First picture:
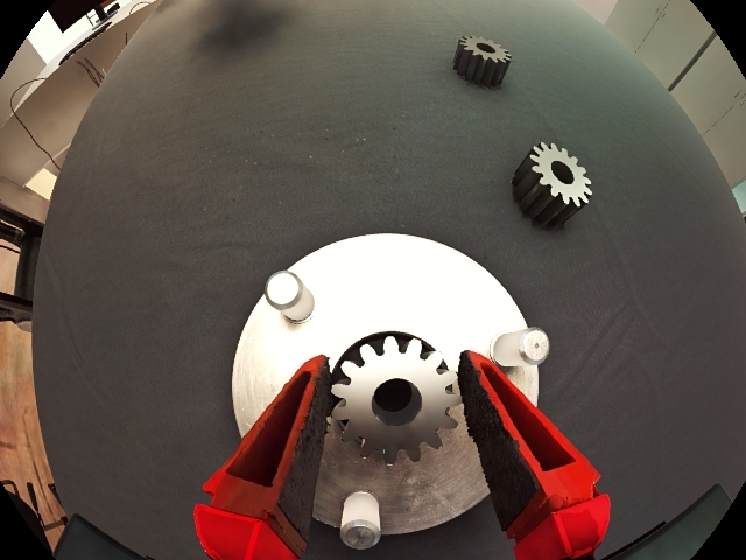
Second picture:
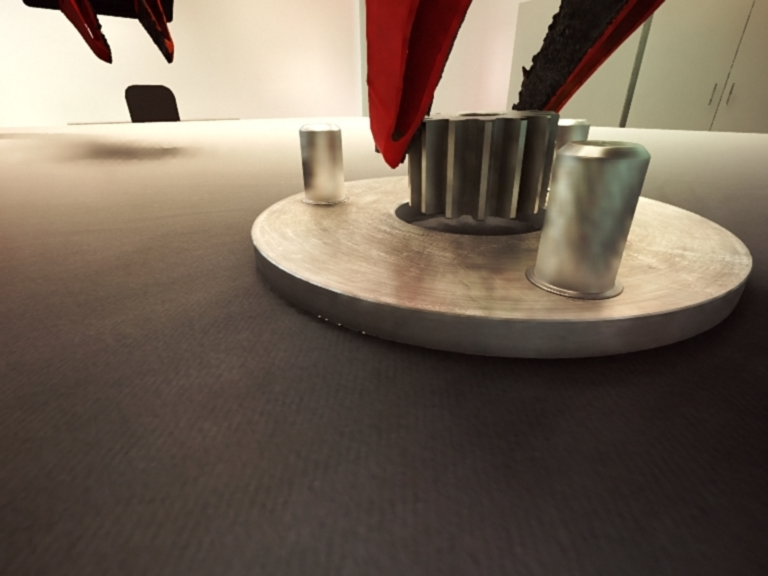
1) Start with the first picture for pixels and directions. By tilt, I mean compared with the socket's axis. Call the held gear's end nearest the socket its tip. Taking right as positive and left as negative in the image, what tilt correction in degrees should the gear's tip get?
-2°

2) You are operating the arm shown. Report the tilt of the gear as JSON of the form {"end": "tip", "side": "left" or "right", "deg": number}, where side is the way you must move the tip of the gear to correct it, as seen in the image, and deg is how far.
{"end": "tip", "side": "left", "deg": 2}

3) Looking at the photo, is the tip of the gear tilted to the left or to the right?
To the right.
